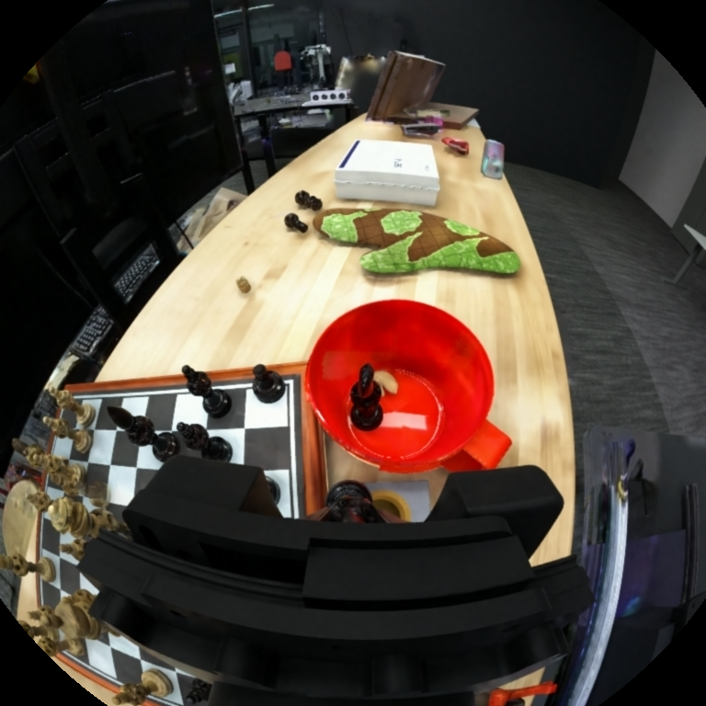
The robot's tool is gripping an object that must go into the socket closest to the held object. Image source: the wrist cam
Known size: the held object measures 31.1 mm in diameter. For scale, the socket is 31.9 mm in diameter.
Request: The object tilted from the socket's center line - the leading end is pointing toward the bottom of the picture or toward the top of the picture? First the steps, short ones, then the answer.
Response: Leading end at (349, 502)
30 mm back along its center line: (351, 512)
If it were straight, that would be at (347, 496)
The difference has a component of 15.5 px toward the bottom of the picture
At about 1.7 px/mm, that's 15.5 / 1.7 = 9.1 mm
Its tail end leans asin(9.1 / 30) = 18° that way, so its leading end points toward the top of the picture
=> up
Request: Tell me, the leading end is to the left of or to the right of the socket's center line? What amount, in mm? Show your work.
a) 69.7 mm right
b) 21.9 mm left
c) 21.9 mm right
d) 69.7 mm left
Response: Leading end at (349, 502), socket at (382, 517)
Gap along the axis ≈ 8.9 mm
Pushed straight in, it lands at (349, 503)
Its miss has a component of 32.2 px to the left
Scale that way ≈ 1.47 px/mm
Offset = 32.2 / 1.47 = 21.9 mm
=> b
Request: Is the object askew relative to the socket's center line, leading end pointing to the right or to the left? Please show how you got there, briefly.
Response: Leading end at (349, 502)
30 mm back along its center line: (351, 512)
If it were straight, that would be at (347, 496)
The difference has a component of 3.7 px to the right
At about 1.79 px/mm, that's 3.7 / 1.79 = 2.1 mm
Its tail end leans asin(2.1 / 30) = 4° that way, so its leading end points to the left
=> left
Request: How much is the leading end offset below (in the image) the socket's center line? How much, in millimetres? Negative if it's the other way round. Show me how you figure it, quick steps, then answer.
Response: Leading end at (349, 502), socket at (382, 517)
Gap along the axis ≈ 8.9 mm
Pushed straight in, it lands at (349, 503)
Its miss has a component of 14.5 px toward the top of the picture
Scale that way ≈ 1.4 px/mm
Offset = 14.5 / 1.4 = 10.4 mm
=> -10.4
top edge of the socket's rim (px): (381, 495)
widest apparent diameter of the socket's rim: 47 px
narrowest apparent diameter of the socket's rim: 44 px
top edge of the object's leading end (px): (349, 479)
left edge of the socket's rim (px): (358, 518)
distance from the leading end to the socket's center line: 24.2 mm
